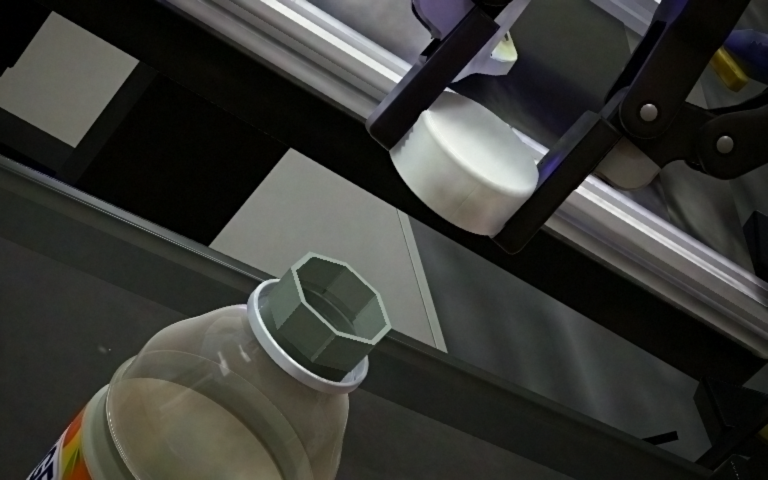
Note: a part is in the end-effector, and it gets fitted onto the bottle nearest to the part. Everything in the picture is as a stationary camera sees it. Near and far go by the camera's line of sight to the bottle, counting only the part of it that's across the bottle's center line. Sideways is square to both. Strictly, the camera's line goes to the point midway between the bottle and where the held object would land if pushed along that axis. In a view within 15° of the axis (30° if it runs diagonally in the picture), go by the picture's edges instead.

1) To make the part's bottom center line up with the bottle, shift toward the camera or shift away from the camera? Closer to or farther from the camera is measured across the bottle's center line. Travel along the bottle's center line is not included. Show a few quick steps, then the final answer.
Bottom at [447, 181], bottle at [342, 297]
Gap along the axis ≈ 35.0 mm
Pushed straight on, it lands at [360, 278]
Its miss has a component of 26.2 px away from the camera
Scale that way ≈ 2.15 px/mm
Offset = 26.2 / 2.15 = 12.2 mm
So: Toward
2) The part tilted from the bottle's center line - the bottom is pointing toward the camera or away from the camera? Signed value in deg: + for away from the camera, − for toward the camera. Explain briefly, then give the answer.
Bottom at [447, 181]
10 mm back along its center line: [473, 151]
If it were straight, that would be at [473, 152]
The difference has a component of 0.3 px away from the camera
At about 1.85 px/mm, that's 0.3 / 1.85 = 0.2 mm
Its upper end leans asin(0.2 / 10) = 1° that way, so its bottom points toward the camera
So: -1
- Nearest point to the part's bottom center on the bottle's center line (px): [431, 199]
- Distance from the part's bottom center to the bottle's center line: 12.2 mm
